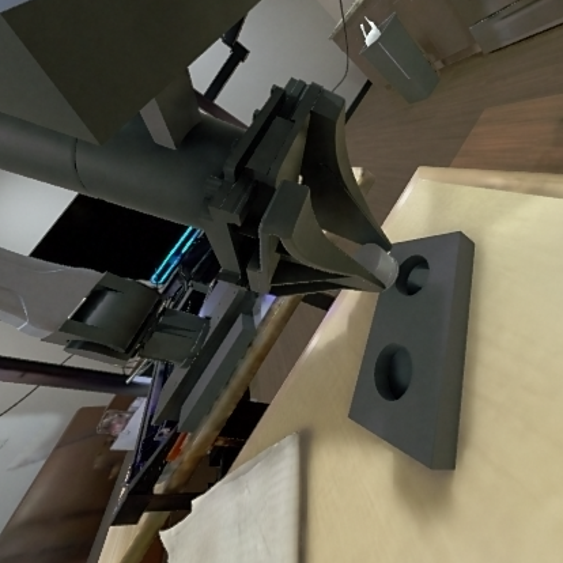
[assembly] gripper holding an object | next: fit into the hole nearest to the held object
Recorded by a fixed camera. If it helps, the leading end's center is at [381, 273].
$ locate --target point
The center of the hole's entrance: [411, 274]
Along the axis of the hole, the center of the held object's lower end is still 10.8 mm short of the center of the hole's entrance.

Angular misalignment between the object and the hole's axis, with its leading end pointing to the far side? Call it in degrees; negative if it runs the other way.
9
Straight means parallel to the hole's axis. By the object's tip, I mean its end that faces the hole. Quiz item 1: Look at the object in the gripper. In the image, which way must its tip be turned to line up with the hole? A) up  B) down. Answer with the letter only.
A
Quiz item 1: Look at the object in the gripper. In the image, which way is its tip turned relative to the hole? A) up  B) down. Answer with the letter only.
B
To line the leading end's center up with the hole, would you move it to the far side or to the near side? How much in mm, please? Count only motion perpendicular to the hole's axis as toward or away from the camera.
19.3 mm to the near side
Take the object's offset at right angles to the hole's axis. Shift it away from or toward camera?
Toward
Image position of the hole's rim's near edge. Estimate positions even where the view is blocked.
[426, 282]
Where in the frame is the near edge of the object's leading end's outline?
[394, 281]
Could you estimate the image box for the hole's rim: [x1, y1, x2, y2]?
[395, 254, 429, 296]
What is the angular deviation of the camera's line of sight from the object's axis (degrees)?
43
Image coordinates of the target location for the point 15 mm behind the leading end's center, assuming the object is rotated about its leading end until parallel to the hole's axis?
[367, 265]
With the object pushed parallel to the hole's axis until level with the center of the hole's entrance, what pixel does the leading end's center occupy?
[390, 278]
